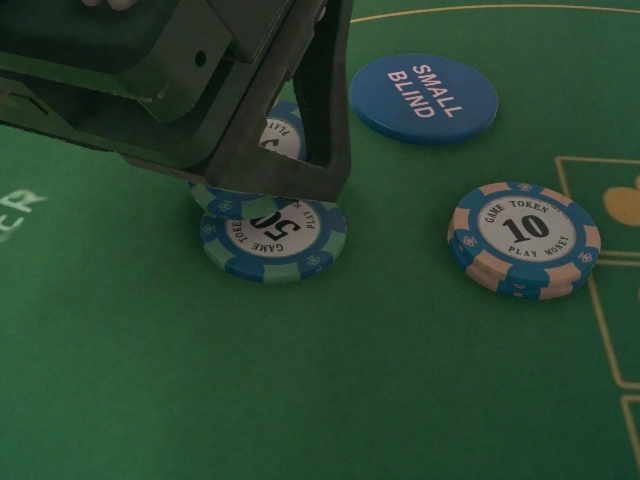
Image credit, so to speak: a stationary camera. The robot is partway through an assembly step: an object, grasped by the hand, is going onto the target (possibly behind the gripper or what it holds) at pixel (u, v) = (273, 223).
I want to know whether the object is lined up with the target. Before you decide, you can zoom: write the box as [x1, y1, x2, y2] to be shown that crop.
[110, 40, 420, 350]
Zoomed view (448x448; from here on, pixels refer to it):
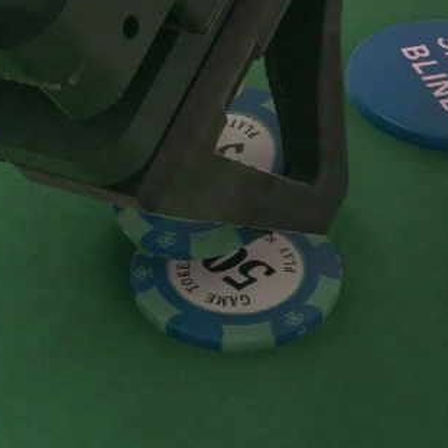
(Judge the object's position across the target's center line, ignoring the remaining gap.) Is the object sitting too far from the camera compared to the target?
Yes
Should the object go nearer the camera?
Yes
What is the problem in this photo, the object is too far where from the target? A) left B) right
A
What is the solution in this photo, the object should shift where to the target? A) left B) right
B
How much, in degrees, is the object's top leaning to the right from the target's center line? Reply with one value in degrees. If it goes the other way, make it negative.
-20
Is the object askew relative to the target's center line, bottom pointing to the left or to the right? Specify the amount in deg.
Right, 20 deg
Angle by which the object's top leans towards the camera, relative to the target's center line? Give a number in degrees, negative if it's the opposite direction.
10
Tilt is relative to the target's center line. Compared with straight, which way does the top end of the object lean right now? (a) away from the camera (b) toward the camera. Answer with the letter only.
b
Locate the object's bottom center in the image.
(215, 176)
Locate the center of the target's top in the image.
(236, 265)
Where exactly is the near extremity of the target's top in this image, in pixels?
(237, 341)
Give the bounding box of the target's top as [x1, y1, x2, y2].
[129, 199, 341, 341]
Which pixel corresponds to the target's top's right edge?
(341, 265)
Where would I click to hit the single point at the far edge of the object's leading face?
(209, 102)
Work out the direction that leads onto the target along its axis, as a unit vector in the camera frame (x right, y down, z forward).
[-0.04, 0.73, 0.68]
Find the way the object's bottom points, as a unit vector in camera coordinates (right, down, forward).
[0.30, 0.56, 0.77]
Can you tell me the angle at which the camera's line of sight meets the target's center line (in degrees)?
48 deg
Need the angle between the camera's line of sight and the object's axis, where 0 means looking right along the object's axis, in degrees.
46 deg
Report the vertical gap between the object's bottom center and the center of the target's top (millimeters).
13 mm
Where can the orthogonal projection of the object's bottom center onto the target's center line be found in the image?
(236, 213)
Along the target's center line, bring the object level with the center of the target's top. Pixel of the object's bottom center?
(215, 228)
